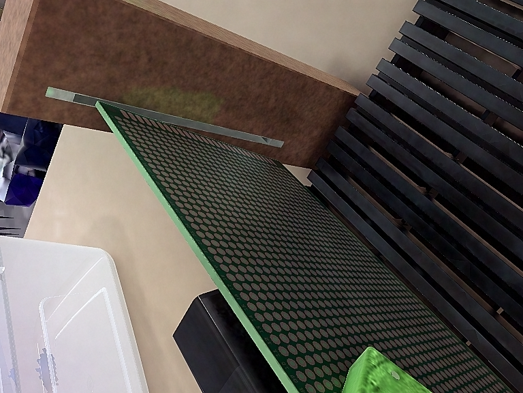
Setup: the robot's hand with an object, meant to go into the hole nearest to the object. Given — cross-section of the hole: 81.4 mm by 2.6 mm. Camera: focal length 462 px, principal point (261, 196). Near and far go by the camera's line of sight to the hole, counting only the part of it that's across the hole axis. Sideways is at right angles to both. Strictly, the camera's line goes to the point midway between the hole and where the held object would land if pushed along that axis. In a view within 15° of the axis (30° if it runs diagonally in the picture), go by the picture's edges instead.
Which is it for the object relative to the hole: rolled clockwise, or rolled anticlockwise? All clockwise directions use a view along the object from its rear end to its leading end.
clockwise
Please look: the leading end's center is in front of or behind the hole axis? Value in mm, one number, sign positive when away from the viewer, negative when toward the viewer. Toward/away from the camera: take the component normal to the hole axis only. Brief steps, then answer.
Leading end at (204, 138), hole at (189, 123)
Gap along the axis ≈ 8.6 mm
Pushed straight in, it lands at (193, 125)
Its miss has a component of 3.4 px away from the viewer
Scale that way ≈ 2.19 px/mm
Offset = 3.4 / 2.19 = 1.6 mm
So: 1.6
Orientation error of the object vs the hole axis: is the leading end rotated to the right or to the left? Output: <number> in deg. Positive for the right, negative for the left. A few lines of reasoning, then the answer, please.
Leading end at (204, 138)
50 mm back along its center line: (288, 233)
If it were straight, that would be at (286, 235)
The difference has a component of 2.7 px to the right
At about 3.62 px/mm, that's 2.7 / 3.62 = 0.7 mm
Its rear end leans asin(0.7 / 50) = 1° that way, so its leading end points to the left
So: -1
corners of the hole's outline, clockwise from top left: (75, 93), (271, 139), (268, 144), (72, 101)
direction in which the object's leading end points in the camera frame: [-0.54, -0.60, 0.59]
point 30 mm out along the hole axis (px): (232, 173)
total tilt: 1 deg
